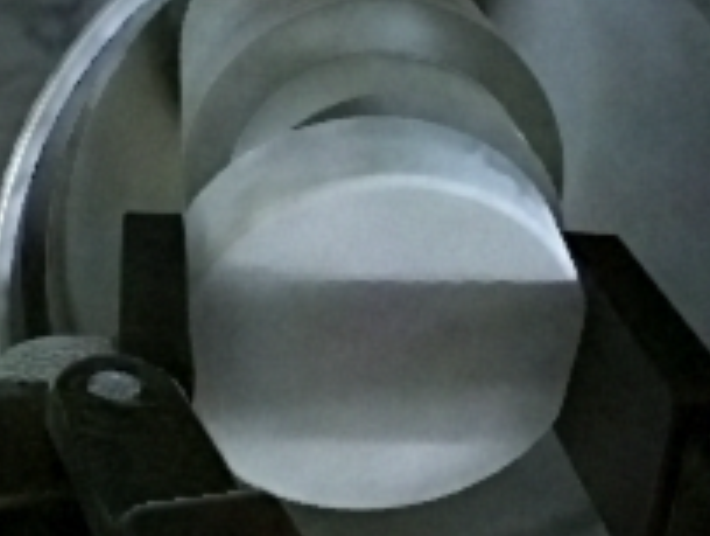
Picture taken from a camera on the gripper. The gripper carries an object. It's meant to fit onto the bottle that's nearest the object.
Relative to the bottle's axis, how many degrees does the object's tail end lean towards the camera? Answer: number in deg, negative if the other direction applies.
-12

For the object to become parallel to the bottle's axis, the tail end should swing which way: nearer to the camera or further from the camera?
Nearer

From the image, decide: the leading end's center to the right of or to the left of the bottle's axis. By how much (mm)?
Left, 5.4 mm

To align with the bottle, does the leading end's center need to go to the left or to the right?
Right

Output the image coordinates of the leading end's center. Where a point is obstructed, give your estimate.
(359, 286)

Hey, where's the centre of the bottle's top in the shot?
(395, 251)

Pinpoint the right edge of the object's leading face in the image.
(556, 231)

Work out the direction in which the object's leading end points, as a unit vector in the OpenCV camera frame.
[0.01, -0.46, 0.89]

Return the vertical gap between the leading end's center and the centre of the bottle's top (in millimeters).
6.0 mm

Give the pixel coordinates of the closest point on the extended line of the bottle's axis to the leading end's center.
(402, 271)

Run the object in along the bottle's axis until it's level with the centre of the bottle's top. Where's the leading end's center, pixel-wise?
(353, 265)

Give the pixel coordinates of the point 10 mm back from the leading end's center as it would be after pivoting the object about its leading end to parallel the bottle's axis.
(370, 324)

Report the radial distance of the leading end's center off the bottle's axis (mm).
5.4 mm
